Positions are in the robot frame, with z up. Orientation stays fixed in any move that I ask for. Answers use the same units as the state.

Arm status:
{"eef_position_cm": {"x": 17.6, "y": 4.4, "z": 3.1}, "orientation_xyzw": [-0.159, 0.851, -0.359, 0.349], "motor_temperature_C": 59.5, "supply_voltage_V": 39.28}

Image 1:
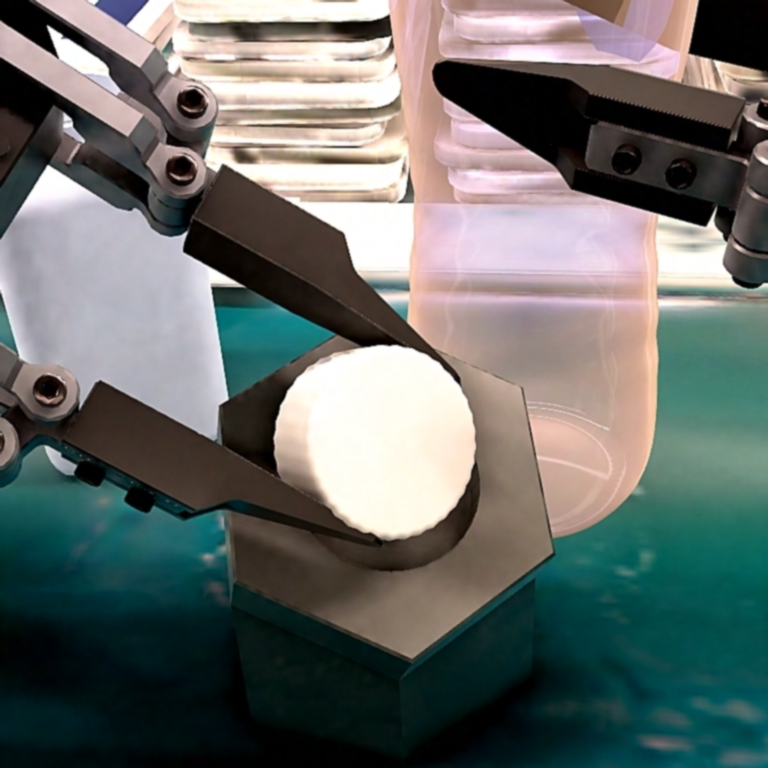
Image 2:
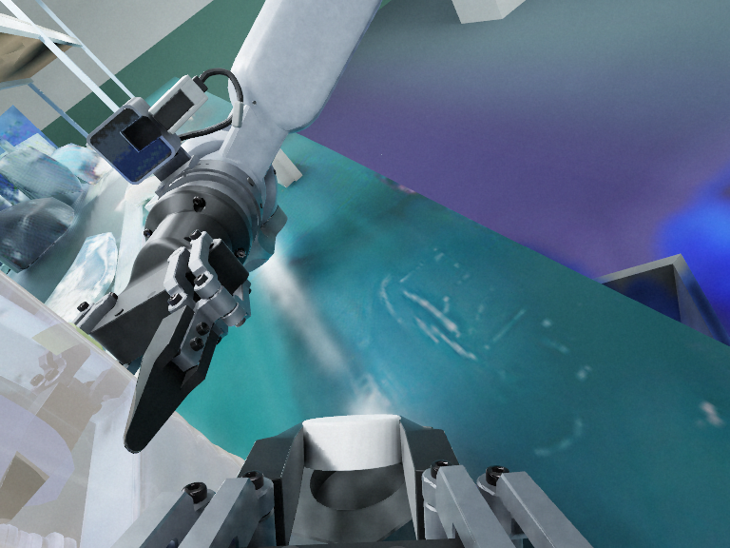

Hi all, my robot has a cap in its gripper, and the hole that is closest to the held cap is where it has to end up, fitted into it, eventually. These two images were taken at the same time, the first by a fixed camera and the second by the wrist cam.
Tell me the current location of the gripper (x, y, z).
{"x": 17.6, "y": 4.4, "z": 3.1}
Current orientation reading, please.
[-0.159, 0.851, -0.359, 0.349]
